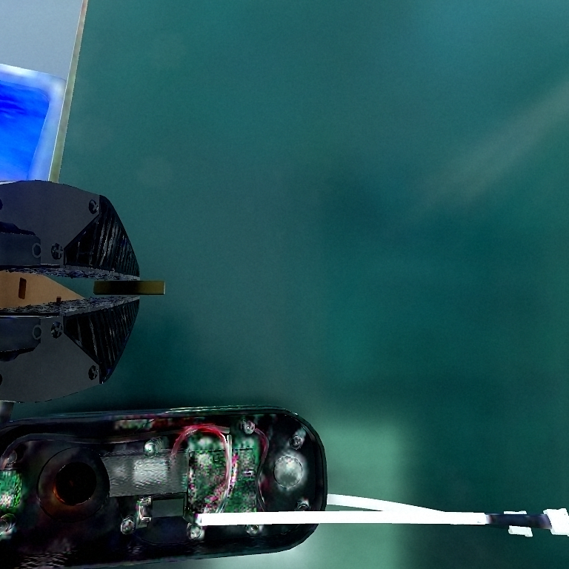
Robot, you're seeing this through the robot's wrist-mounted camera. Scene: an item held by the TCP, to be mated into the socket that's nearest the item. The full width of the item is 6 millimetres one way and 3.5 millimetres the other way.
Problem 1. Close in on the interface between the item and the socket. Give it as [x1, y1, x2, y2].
[0, 120, 240, 360]
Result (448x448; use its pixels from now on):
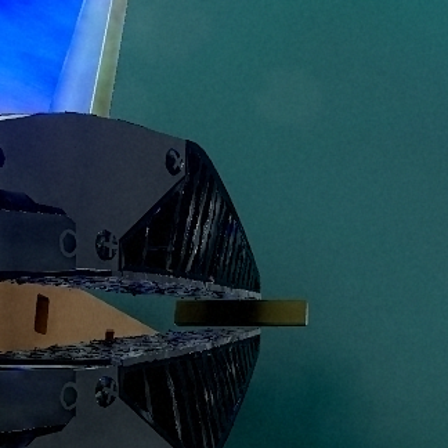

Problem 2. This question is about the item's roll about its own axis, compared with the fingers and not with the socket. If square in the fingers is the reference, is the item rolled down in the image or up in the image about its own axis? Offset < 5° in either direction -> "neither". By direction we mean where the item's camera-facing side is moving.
up

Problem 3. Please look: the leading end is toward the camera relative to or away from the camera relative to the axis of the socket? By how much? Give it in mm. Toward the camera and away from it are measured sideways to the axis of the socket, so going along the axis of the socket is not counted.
toward, 3.3 mm

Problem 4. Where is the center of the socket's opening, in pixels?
(41, 314)

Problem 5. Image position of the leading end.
(176, 313)

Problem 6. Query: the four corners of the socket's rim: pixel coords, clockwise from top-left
(37, 292), (49, 298), (46, 335), (33, 330)

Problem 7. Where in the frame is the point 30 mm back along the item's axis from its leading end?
(307, 313)

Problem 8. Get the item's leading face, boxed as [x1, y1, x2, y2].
[173, 299, 179, 327]

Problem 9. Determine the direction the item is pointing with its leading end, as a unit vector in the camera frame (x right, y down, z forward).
[-0.99, 0.00, -0.14]

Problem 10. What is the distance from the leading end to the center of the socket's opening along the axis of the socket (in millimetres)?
31.1 mm

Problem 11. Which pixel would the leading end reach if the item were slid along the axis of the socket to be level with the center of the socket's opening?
(35, 312)

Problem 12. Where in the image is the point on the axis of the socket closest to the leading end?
(180, 314)
